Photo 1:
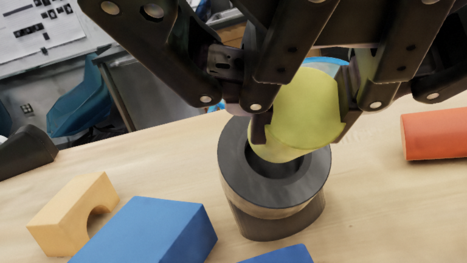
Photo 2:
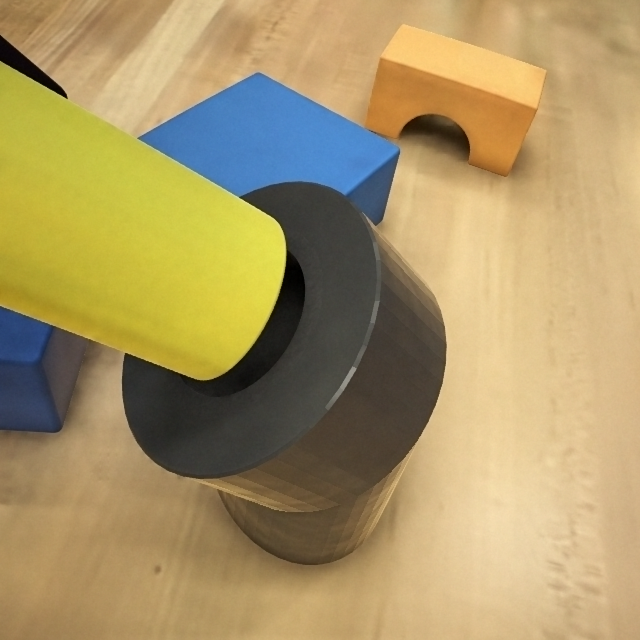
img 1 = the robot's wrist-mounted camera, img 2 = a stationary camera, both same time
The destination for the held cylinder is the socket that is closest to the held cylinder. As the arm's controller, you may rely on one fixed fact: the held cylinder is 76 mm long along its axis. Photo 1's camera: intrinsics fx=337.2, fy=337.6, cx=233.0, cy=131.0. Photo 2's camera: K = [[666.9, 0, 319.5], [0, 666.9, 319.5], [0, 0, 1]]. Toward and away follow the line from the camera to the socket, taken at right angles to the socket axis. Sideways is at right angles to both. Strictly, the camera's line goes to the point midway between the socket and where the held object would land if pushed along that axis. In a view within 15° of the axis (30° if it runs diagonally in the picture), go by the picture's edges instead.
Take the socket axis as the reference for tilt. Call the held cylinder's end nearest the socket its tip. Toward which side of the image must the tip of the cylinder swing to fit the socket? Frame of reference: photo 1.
Right
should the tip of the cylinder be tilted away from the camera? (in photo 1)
no
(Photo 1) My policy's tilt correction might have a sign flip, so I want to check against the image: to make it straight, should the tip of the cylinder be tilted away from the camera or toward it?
The tip should be tilted toward the camera.
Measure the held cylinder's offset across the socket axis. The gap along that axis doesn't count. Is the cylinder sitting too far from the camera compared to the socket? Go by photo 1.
Yes
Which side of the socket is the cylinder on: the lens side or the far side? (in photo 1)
the far side
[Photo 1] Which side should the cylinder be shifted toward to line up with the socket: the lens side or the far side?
the lens side
